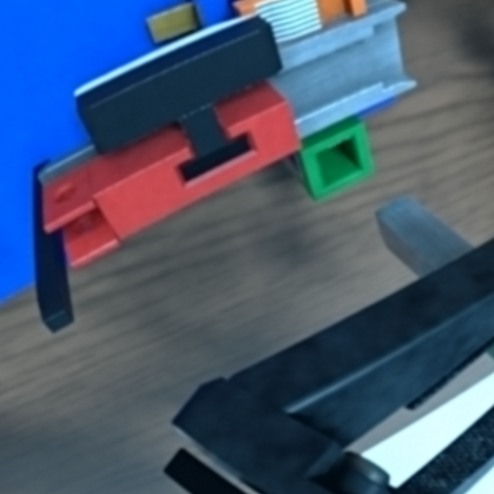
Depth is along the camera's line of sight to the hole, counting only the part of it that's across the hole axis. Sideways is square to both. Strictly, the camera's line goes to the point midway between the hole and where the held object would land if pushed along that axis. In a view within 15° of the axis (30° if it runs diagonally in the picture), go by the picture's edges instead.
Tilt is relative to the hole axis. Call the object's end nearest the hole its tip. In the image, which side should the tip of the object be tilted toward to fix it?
Right
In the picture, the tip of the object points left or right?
left
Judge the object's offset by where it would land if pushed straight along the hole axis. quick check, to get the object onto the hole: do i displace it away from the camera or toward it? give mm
toward the camera, 9.2 mm
